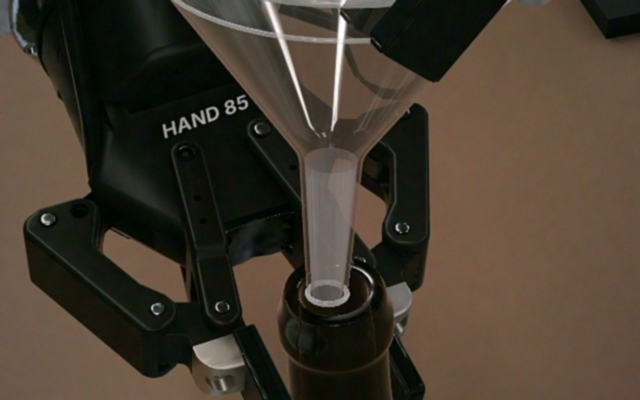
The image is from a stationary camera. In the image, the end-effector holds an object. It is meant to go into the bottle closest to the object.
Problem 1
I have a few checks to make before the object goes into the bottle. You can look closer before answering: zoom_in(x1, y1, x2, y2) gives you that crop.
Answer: zoom_in(190, 90, 440, 340)
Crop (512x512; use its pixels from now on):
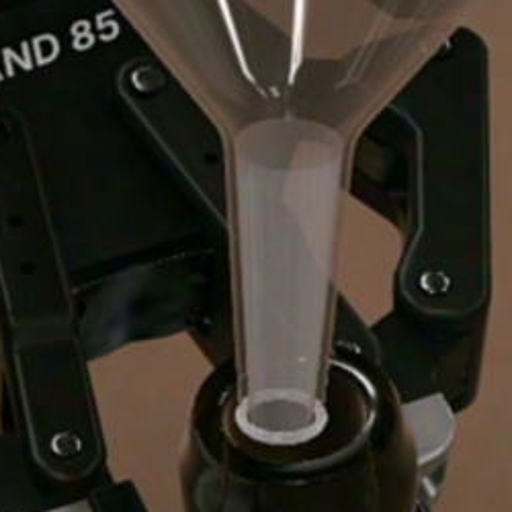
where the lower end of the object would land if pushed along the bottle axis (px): (282, 442)

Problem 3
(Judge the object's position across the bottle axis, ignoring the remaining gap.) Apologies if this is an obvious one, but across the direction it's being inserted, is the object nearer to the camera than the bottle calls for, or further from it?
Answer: nearer

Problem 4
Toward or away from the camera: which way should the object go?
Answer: Away from the camera

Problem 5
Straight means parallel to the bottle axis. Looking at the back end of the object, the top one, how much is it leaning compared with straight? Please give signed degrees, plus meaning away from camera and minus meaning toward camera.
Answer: +10°

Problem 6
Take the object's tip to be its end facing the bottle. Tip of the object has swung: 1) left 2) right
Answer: 1

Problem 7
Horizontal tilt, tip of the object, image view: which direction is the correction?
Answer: Right
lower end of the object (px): (281, 421)
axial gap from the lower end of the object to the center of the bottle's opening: 4.0 mm
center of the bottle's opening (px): (294, 408)
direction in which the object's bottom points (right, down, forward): [-0.02, 0.86, 0.51]
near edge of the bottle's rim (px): (297, 460)
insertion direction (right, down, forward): [0.04, 0.75, 0.66]
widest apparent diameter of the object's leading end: 92 px
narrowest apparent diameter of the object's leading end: 51 px
